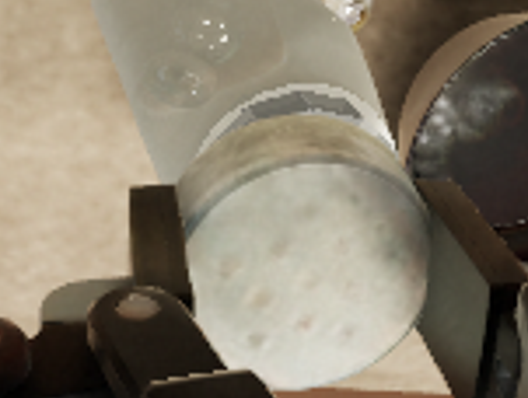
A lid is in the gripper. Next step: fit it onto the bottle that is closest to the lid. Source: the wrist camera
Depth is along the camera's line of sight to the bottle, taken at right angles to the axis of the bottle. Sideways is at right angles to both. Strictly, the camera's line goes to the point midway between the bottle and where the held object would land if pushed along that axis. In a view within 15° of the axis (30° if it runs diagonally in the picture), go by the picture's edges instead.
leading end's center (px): [288, 229]
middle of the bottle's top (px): [308, 207]
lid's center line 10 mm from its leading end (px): [299, 262]
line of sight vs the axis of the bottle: 31°
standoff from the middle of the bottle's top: 11.0 mm
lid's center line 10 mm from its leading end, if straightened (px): [304, 260]
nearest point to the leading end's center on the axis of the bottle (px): [326, 238]
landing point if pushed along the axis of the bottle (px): [271, 199]

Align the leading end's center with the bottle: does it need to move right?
yes

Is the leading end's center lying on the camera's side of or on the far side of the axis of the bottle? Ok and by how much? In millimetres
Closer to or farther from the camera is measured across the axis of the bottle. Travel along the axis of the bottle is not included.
4.9 mm to the camera's side

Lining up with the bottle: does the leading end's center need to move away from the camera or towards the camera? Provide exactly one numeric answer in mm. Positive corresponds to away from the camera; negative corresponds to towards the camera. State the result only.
4.9

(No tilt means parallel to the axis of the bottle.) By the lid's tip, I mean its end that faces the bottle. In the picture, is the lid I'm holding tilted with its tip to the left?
No

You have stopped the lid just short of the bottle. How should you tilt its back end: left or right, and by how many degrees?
Right, 5°
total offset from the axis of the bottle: 6.7 mm
